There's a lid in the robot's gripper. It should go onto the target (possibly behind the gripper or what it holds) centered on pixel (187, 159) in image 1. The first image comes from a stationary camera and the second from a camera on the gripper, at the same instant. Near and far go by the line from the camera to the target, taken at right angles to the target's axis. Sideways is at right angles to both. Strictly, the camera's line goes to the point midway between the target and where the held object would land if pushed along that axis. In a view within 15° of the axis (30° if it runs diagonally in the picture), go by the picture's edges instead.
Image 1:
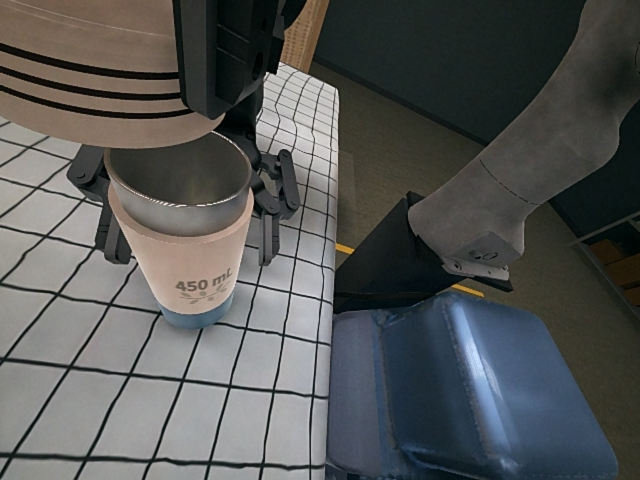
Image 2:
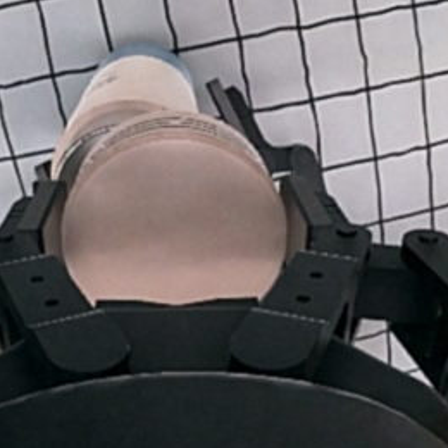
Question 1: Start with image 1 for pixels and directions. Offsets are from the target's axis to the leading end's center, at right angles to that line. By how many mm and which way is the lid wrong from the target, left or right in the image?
16.6 mm left
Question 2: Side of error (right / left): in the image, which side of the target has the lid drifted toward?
Left
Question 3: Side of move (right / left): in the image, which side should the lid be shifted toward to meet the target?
Right
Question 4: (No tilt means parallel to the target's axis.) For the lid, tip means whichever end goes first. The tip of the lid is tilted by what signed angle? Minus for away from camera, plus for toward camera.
-2°
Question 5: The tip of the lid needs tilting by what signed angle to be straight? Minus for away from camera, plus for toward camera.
+2°
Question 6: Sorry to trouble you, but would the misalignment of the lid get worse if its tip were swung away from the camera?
Yes
